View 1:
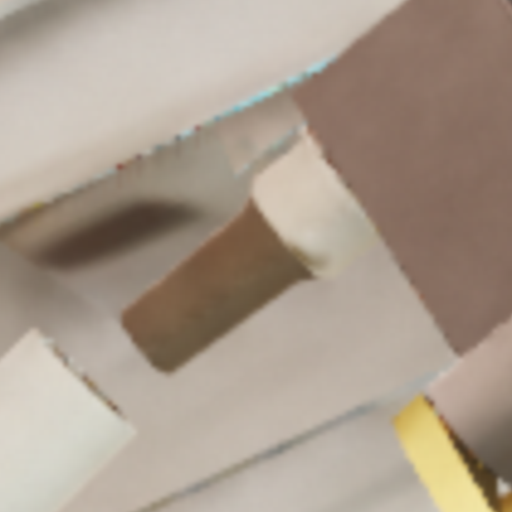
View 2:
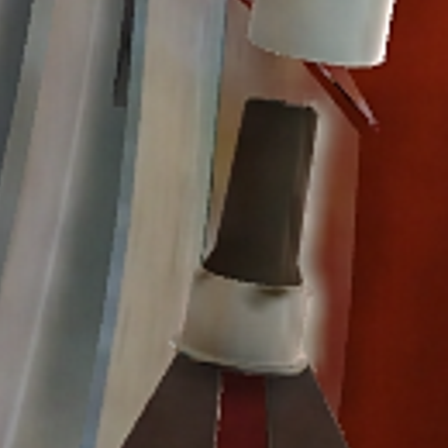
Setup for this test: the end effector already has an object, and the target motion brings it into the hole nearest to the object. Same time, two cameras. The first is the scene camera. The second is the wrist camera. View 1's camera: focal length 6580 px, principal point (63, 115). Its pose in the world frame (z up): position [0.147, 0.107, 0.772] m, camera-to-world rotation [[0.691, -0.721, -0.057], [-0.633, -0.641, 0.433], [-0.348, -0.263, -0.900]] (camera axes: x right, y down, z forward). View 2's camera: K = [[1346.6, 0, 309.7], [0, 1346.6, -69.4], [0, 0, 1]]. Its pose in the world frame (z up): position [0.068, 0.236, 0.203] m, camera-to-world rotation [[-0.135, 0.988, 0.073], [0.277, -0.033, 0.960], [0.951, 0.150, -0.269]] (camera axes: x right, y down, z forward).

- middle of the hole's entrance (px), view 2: (314, 49)
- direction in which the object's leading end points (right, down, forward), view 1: [-0.78, 0.62, 0.12]
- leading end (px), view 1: (141, 346)
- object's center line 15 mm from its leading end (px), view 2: (258, 239)
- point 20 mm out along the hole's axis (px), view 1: (223, 240)
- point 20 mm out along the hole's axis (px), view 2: (285, 226)
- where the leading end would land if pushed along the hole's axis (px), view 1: (97, 391)
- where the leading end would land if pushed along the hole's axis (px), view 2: (292, 45)

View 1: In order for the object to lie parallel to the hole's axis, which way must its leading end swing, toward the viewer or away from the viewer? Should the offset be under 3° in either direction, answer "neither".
toward
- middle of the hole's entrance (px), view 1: (84, 380)
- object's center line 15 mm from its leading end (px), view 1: (257, 256)

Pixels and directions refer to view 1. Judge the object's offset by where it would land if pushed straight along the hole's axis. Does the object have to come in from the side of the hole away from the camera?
Yes

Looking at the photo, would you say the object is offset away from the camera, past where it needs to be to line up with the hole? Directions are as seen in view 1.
Yes
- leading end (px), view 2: (282, 102)
